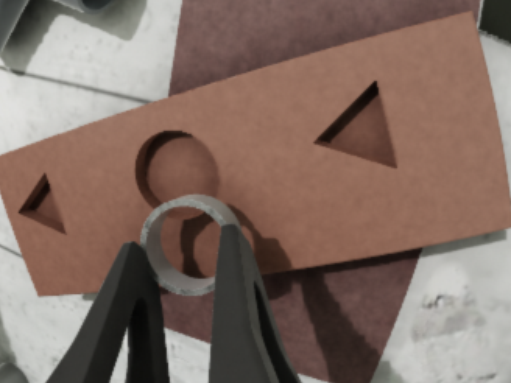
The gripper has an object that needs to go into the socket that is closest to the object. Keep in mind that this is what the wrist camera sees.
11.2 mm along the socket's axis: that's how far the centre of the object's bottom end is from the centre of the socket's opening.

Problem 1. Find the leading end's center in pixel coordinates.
[198, 240]
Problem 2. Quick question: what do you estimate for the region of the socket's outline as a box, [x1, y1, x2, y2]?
[135, 130, 218, 219]
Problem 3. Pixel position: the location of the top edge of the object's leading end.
[200, 194]
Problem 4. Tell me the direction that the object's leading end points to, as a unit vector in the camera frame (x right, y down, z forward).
[0.31, -0.06, 0.95]
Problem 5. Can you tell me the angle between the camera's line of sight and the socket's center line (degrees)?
29 degrees
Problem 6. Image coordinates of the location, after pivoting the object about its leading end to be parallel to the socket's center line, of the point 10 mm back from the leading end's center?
[184, 253]
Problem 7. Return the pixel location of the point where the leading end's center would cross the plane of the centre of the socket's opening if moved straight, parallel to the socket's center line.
[211, 227]
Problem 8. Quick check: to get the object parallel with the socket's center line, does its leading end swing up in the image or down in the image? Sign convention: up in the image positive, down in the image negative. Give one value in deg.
+10
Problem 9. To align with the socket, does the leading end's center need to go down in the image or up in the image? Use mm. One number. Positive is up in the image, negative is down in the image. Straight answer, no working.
+15.5
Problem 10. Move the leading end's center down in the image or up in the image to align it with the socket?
up
